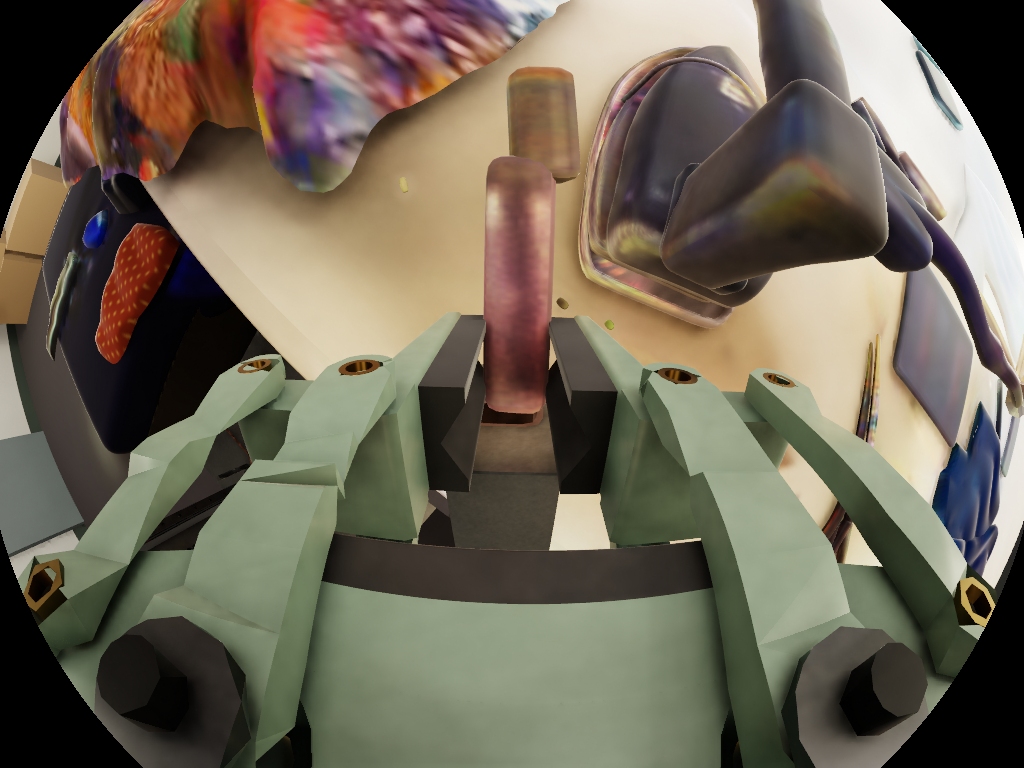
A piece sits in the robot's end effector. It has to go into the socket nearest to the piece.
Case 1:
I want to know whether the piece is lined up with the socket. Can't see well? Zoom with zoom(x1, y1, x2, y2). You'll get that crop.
zoom(230, 100, 700, 570)
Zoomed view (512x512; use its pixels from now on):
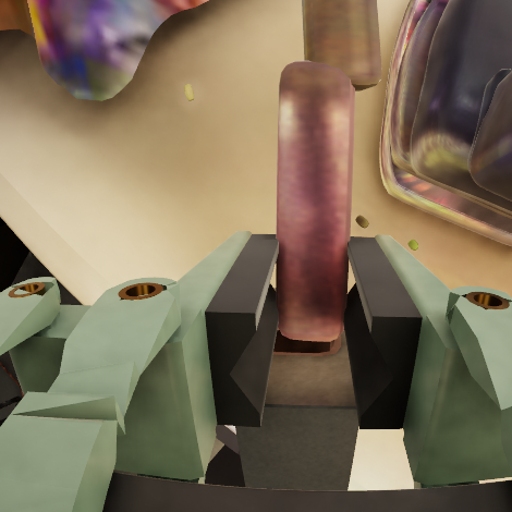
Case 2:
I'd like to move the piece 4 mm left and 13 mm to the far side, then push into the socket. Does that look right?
No. Tilt the piece's back end 14° to the near side, pivoting on its leading end. Then make that move, and push it straight in.
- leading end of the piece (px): (312, 339)
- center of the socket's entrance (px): (299, 341)
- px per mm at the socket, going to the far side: 1.9
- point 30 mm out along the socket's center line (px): (300, 252)
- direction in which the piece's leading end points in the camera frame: [-0.01, 0.95, 0.32]
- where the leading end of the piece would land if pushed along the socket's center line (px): (311, 367)
